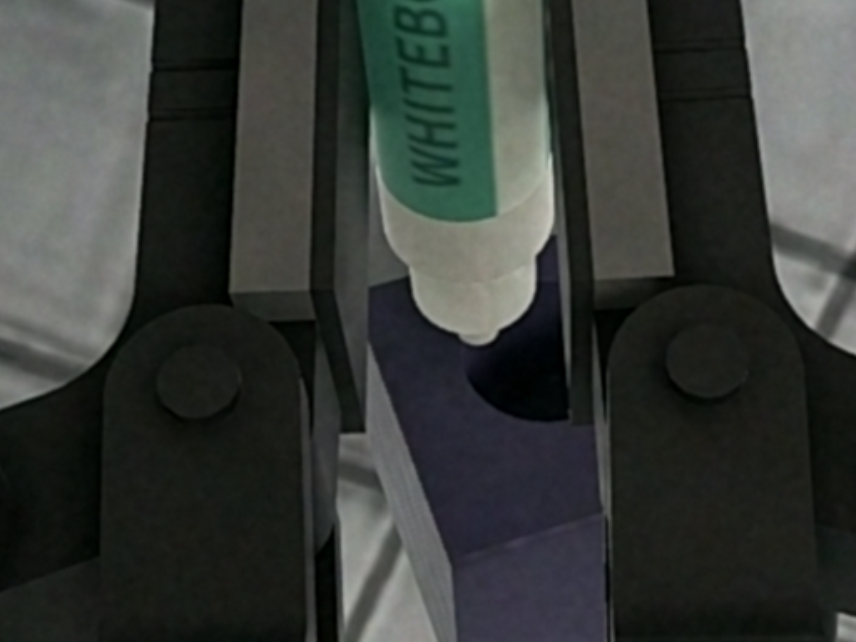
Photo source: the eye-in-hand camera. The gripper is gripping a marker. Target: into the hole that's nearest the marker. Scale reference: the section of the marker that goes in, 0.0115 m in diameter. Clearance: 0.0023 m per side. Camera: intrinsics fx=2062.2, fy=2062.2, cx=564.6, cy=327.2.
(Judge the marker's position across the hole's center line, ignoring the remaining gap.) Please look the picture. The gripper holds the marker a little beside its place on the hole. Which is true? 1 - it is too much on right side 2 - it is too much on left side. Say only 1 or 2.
2

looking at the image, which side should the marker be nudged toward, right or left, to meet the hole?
right

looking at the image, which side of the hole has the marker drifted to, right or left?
left
